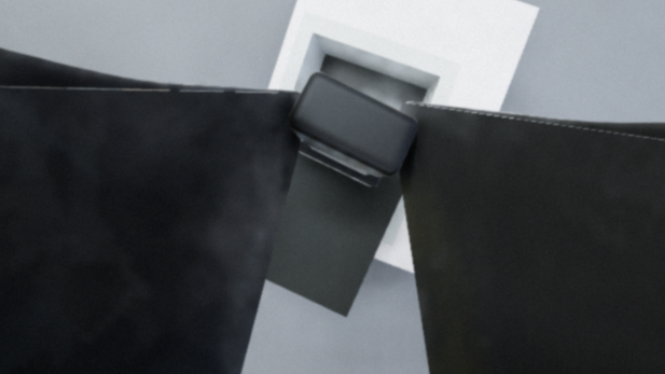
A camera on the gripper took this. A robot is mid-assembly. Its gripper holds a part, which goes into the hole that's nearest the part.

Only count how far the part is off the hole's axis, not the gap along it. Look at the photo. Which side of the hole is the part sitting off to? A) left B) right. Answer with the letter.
A
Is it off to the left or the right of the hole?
left
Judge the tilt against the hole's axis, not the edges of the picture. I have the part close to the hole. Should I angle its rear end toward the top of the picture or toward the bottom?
Bottom
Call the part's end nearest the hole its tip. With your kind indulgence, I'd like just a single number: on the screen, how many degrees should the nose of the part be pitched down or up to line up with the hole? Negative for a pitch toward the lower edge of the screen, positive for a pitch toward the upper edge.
+9°
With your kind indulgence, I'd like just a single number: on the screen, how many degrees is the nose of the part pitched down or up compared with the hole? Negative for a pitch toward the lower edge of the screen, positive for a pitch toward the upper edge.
-9°
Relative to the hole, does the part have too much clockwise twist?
Yes.
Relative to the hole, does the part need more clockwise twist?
No.
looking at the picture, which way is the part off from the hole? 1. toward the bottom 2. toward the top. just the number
1
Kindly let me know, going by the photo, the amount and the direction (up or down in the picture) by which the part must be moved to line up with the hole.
Up, 29.5 mm
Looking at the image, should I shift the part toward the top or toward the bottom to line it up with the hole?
Shift it toward the top of the image.
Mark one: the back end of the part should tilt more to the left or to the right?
left
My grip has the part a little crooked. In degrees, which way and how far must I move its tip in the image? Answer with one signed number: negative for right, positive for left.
-9°
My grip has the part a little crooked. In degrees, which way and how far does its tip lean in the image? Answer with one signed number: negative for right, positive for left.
9°
